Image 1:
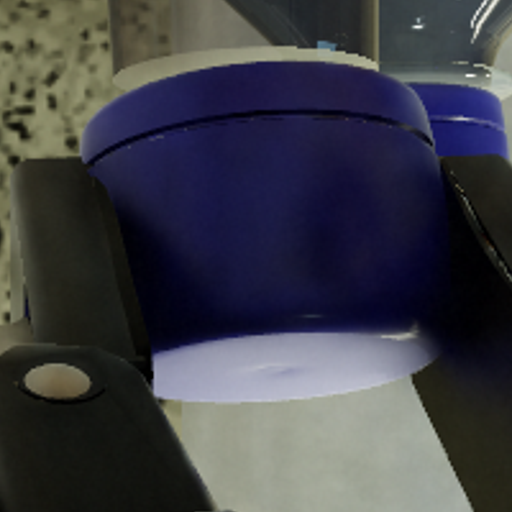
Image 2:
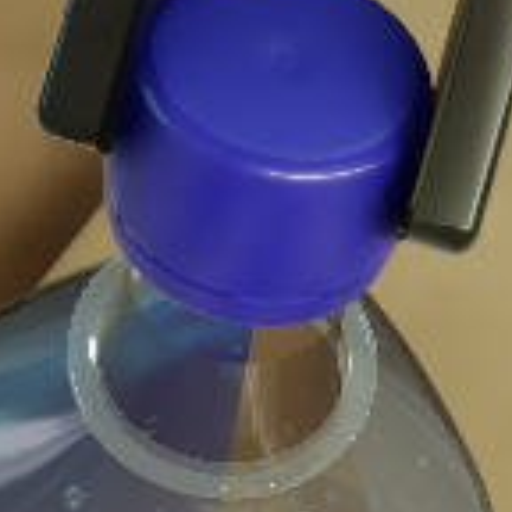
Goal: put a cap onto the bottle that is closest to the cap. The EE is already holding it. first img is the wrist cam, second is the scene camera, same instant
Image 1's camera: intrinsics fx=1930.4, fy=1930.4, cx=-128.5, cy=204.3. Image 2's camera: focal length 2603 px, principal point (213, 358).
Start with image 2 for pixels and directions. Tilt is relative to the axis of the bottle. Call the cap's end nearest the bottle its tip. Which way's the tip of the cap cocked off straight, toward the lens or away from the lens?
Toward
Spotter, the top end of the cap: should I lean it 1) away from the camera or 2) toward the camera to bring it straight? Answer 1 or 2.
2
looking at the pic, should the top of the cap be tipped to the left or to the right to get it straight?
left
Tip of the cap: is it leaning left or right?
Left.
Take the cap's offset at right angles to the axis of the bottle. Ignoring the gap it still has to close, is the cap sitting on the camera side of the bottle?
No
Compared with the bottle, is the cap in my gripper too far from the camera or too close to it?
It's too far from the camera.
